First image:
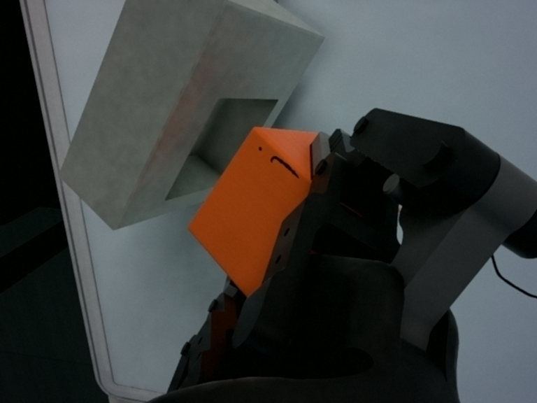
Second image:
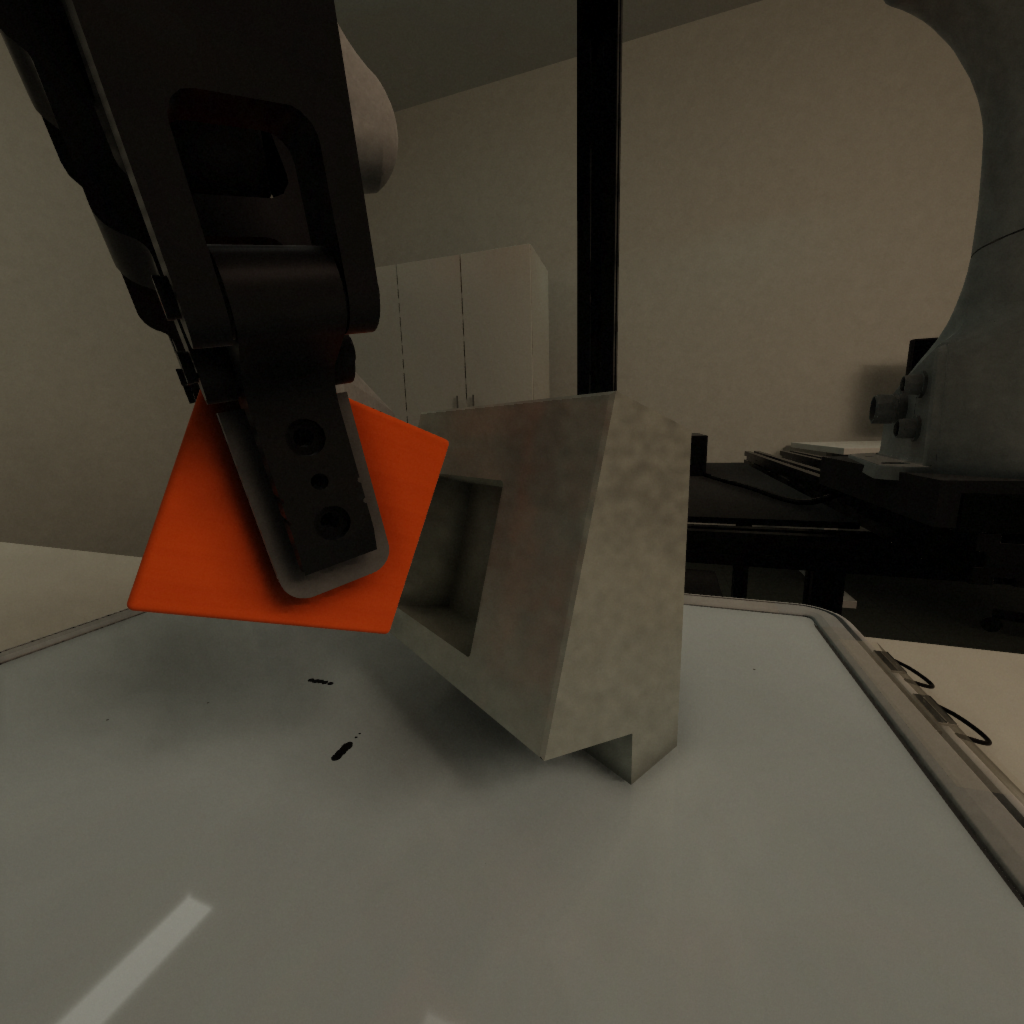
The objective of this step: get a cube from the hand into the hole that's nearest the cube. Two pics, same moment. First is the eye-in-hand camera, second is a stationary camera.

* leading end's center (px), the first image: (254, 176)
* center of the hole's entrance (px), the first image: (224, 147)
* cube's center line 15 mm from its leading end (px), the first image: (278, 201)
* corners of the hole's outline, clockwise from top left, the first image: (218, 98), (279, 99), (229, 182), (163, 201)
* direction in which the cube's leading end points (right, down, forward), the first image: [-0.66, -0.67, 0.33]
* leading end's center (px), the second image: (385, 520)
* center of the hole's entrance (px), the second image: (441, 551)
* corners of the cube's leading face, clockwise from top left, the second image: (381, 437), (452, 441), (390, 636), (335, 579)
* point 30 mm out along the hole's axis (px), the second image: (350, 543)
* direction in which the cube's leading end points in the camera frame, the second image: [0.75, 0.26, 0.61]
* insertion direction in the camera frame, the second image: [0.76, 0.14, 0.64]
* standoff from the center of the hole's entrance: 22 mm
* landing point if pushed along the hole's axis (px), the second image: (449, 529)
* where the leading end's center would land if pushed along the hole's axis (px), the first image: (216, 145)
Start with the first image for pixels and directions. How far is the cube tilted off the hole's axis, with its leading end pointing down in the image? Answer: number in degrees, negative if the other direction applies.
-5
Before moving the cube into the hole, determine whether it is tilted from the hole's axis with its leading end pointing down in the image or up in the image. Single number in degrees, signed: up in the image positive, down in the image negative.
5
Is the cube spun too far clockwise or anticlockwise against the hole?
clockwise
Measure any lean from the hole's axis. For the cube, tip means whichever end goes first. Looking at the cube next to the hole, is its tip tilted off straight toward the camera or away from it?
Its tip is tilted off away from the camera.
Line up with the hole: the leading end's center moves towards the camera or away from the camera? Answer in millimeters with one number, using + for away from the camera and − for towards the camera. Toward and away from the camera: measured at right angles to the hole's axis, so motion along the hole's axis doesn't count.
8
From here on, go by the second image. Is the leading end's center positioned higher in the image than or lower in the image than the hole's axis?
higher
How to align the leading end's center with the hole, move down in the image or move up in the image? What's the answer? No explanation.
down
